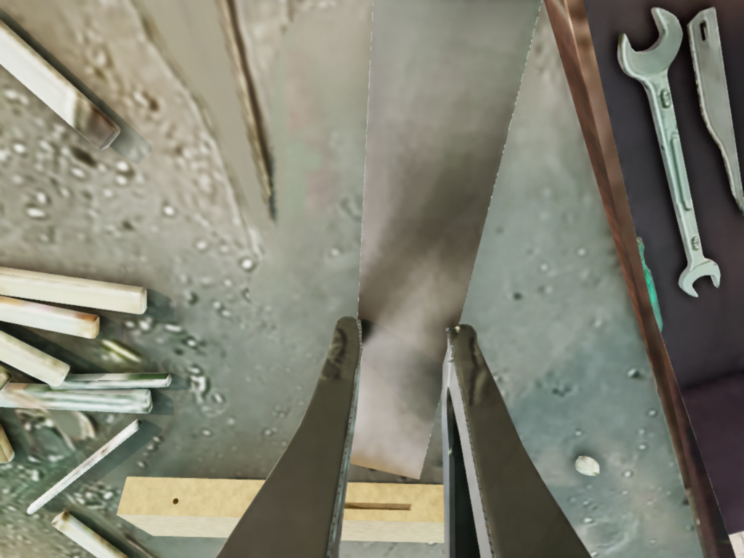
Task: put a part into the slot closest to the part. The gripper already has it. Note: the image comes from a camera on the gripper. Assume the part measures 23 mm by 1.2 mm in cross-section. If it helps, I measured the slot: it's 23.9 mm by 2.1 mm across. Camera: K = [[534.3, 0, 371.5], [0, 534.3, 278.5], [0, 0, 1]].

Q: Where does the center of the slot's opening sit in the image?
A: [376, 506]

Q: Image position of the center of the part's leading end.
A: [384, 470]

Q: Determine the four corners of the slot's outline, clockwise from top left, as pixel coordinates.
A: [340, 502], [412, 503], [412, 510], [339, 508]

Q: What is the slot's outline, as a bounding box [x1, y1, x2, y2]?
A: [339, 502, 412, 510]

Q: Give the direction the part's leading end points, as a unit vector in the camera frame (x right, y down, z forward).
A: [-0.05, 0.71, 0.70]

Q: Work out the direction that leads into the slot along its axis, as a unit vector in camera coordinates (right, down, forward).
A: [-0.03, 0.57, 0.82]

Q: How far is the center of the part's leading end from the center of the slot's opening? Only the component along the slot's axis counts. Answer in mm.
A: Hard to tell when looking along the axis: roughly 0 to 16 mm. A look from the side would help.

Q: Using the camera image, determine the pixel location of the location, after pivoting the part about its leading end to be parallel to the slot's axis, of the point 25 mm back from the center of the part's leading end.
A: [388, 445]

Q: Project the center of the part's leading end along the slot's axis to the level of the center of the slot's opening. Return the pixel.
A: [383, 477]

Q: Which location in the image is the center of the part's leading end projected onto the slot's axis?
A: [377, 499]

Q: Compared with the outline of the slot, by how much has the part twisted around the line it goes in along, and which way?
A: Clockwise, 12°.

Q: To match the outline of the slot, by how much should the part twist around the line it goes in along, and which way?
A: Anticlockwise, 12°.

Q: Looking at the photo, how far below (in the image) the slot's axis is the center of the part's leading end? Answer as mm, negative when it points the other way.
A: -9.2

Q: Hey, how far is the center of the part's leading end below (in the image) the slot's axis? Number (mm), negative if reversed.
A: -9.2

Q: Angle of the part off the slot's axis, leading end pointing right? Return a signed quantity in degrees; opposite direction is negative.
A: -1

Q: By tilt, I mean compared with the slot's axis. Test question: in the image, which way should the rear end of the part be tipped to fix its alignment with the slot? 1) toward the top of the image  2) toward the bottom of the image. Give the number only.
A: 2

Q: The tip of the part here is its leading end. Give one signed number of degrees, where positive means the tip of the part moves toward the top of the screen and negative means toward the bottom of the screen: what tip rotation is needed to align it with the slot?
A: 10

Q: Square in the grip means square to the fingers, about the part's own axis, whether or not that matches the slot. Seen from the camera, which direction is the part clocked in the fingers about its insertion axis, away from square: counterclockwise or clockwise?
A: clockwise

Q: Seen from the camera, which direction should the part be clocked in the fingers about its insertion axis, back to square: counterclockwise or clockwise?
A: counterclockwise

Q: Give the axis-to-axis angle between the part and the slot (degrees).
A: 10
